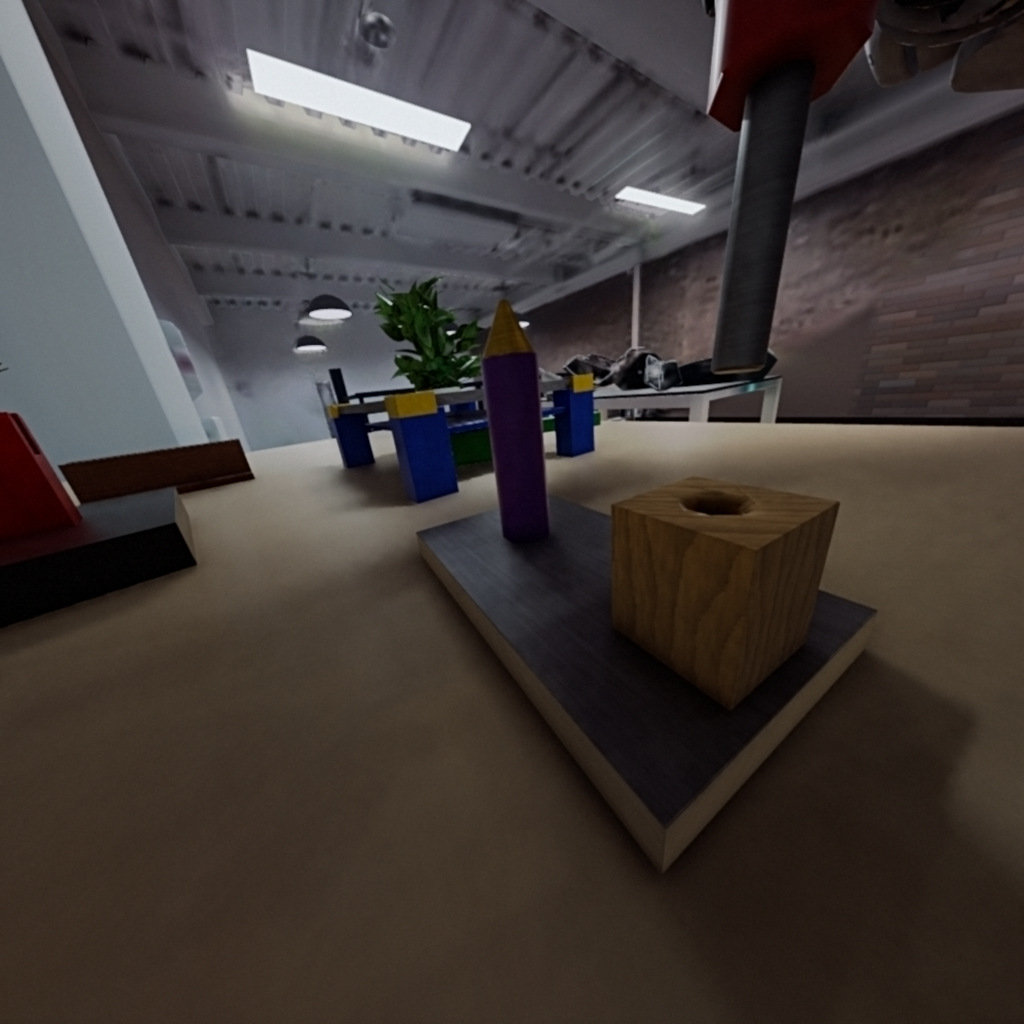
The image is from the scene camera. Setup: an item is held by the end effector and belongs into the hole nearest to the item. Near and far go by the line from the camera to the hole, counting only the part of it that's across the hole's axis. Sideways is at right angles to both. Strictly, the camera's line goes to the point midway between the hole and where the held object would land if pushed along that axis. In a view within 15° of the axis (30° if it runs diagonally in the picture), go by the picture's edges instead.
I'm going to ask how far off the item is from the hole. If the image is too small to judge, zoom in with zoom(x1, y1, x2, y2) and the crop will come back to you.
zoom(500, 120, 940, 560)
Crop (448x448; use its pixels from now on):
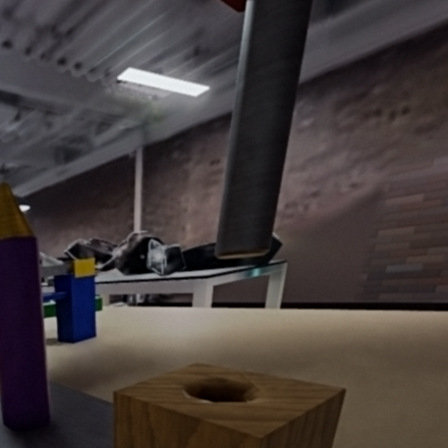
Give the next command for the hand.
Swing the item's top 5.0° nearer to the camera, pivoting on its bottom. Shift the item 1 mm to the left and 3 mm nearer to the camera. Then slide it straight in.
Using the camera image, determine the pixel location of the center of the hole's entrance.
(219, 389)
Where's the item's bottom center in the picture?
(240, 256)
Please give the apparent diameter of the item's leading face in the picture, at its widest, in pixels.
55 px
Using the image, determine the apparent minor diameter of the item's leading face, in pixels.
3 px
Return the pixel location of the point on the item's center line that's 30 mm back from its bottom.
(271, 50)
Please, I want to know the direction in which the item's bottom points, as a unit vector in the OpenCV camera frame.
[0.04, 0.95, 0.30]
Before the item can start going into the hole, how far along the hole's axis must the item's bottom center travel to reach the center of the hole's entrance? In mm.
25 mm
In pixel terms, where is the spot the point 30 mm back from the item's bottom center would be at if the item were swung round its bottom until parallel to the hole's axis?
(265, 44)
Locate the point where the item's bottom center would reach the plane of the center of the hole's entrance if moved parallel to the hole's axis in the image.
(225, 386)
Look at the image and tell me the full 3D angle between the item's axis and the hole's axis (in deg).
5.2°
